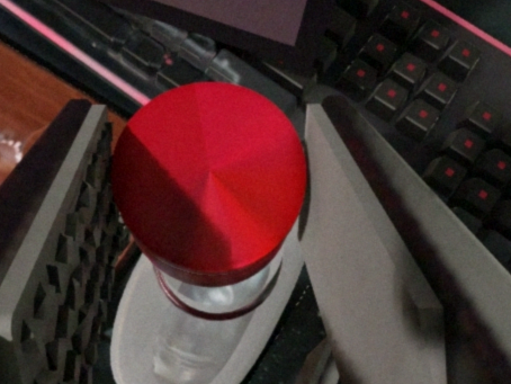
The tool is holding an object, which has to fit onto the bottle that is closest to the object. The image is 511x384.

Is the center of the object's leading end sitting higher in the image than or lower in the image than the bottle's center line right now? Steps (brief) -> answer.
Lower end at (210, 201), bottle at (218, 238)
Gap along the axis ≈ 8.1 mm
Pushed straight on, it lands at (210, 212)
Its miss has a component of 26.4 px toward the top of the picture
Scale that way ≈ 5.1 px/mm
Offset = 26.4 / 5.1 = 5.2 mm
Final answer: Higher

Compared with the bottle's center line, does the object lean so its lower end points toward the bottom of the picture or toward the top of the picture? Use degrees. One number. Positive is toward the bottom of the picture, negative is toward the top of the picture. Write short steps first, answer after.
Lower end at (210, 201)
10 mm back along its center line: (210, 185)
If it were straight, that would be at (210, 185)
The difference has a component of 0.3 px toward the bottom of the picture
At about 5.93 px/mm, that's 0.3 / 5.93 = 0.1 mm
Its tail end leans asin(0.1 / 10) = 1° that way, so its lower end points toward the top of the picture
Final answer: -1

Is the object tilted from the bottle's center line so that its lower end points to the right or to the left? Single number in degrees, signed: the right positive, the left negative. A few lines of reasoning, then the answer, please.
Lower end at (210, 201)
10 mm back along its center line: (210, 185)
If it were straight, that would be at (210, 185)
The difference has a component of 0.1 px to the left
At about 6.18 px/mm, that's 0.1 / 6.18 = 0.0 mm
Its tail end leans asin(0.0 / 10) = 0° that way
Final answer: 0

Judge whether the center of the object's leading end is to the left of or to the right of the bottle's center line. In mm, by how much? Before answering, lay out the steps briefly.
Lower end at (210, 201), bottle at (218, 238)
Gap along the axis ≈ 8.1 mm
Pushed straight on, it lands at (210, 212)
Its miss has a component of 8.6 px to the left
Scale that way ≈ 5.21 px/mm
Offset = 8.6 / 5.21 = 1.7 mm
Final answer: Left, 1.7 mm

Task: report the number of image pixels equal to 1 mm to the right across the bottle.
5.2

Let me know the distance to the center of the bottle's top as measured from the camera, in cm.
10.6 cm

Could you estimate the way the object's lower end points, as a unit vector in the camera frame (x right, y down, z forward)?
[-0.03, 0.27, 0.96]

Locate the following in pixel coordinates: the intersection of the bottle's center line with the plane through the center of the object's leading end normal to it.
(219, 229)
